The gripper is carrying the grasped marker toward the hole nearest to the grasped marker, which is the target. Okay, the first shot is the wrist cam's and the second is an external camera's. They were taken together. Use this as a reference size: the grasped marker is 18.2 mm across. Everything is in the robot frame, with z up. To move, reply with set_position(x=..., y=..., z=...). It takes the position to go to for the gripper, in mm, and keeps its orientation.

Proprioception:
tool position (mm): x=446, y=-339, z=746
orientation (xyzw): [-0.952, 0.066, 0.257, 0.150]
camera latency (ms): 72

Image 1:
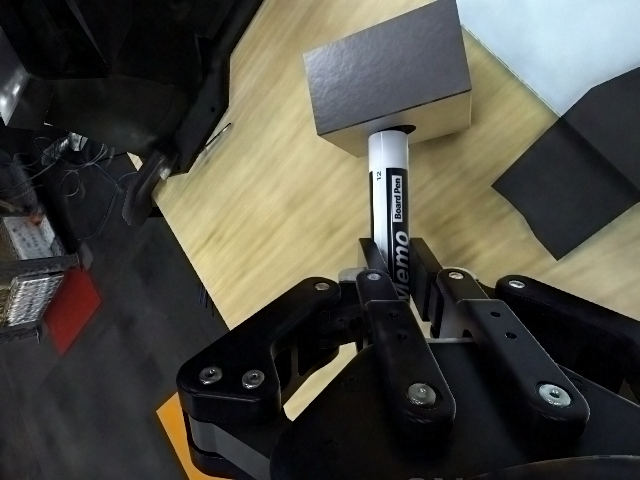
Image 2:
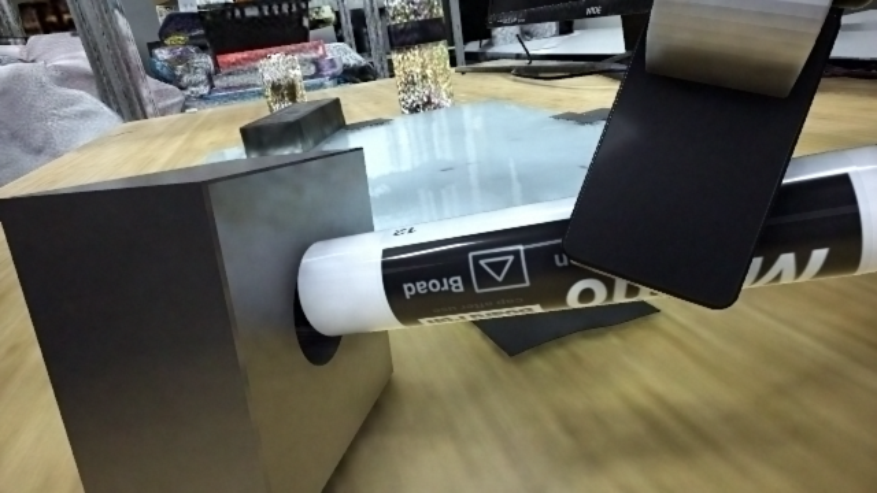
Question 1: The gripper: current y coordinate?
-339 mm

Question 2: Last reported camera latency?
72 ms
